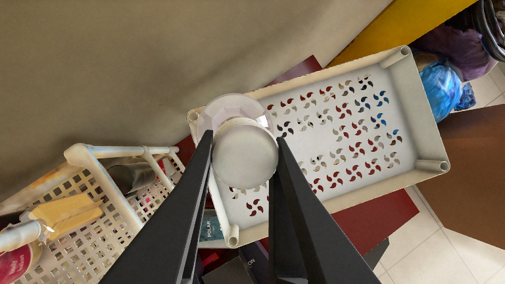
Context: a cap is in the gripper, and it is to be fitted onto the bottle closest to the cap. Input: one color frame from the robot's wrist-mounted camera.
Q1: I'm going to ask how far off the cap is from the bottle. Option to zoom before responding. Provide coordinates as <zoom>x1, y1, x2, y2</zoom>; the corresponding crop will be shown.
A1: <zoom>180, 100, 310, 230</zoom>
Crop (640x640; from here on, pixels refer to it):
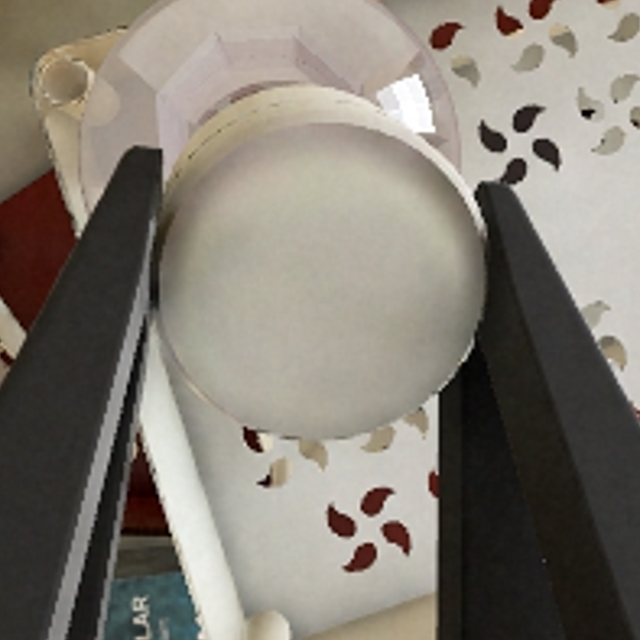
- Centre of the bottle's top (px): [263, 130]
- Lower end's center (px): [303, 226]
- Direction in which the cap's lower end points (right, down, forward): [-0.13, -0.18, 0.98]
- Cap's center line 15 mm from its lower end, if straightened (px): [305, 222]
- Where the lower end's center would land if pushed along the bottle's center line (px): [302, 227]
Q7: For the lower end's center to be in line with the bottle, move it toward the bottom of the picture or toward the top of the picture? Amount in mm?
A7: 11.9 mm up
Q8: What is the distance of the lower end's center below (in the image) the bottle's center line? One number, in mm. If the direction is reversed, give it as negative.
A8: 11.9
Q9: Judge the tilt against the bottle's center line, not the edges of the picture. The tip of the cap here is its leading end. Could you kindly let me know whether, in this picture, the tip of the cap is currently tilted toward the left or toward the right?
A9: The tip is tilted toward the left.
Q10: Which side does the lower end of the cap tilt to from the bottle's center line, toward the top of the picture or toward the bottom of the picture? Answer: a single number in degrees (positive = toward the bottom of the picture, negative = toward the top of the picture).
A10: -12.8
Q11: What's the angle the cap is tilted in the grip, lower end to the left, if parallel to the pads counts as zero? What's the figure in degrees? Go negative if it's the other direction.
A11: -0.2
